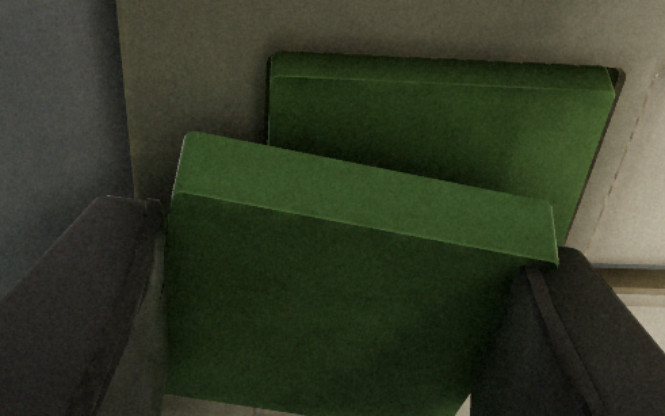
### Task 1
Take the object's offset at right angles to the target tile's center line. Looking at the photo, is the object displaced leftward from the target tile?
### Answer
Yes
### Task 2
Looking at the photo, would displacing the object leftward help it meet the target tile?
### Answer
No
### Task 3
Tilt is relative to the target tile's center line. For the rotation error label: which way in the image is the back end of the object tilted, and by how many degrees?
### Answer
Left, 4°
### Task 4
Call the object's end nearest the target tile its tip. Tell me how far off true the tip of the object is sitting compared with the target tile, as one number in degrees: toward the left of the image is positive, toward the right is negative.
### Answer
-4°
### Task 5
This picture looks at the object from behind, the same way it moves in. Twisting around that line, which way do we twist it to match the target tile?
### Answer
Counterclockwise.
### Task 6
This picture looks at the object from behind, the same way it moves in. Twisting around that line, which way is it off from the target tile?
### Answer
Clockwise.
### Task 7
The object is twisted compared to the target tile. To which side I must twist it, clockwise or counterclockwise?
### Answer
Counterclockwise
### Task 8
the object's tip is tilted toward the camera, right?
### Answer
yes
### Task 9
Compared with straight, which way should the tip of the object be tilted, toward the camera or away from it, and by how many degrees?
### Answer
Away from the camera, 3°
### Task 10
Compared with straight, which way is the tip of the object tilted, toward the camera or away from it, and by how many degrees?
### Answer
Toward the camera, 3°
